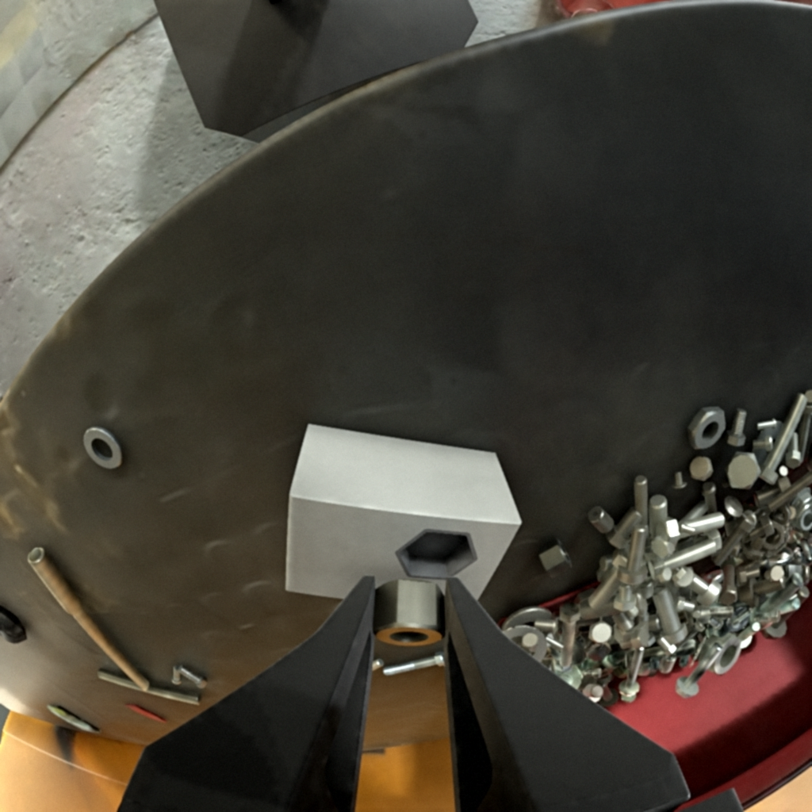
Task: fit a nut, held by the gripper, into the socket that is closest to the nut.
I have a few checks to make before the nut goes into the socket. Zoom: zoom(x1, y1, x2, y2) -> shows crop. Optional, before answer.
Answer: zoom(330, 480, 530, 680)
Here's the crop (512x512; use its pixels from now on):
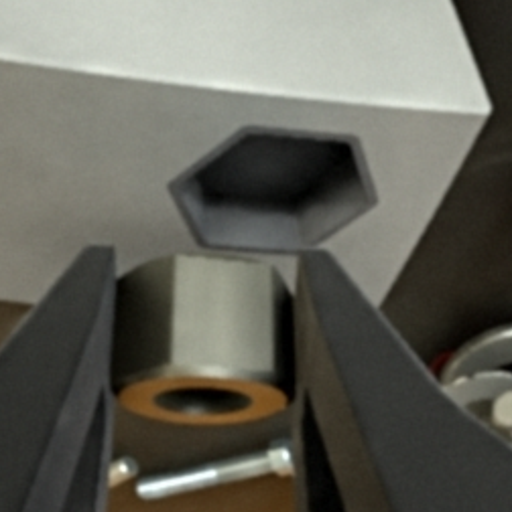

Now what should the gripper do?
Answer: Swing the nut's tail end 5° to the right and 11° toward the viewer, pivoting on its leading end. Shift the nut 0.84 cm to the right and 0.38 cm toward the viewer. Then push it straight in.

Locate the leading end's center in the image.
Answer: (205, 285)

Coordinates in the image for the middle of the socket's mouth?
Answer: (275, 195)

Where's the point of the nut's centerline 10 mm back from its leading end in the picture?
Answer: (203, 372)

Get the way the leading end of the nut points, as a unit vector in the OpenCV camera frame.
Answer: [0.02, -0.65, 0.76]

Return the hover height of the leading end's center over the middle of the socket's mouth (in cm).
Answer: 0.83 cm

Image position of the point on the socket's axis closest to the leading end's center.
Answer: (283, 256)

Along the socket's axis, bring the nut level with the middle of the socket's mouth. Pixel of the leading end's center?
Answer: (200, 224)

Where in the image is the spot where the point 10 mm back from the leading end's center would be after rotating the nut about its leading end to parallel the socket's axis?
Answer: (211, 364)
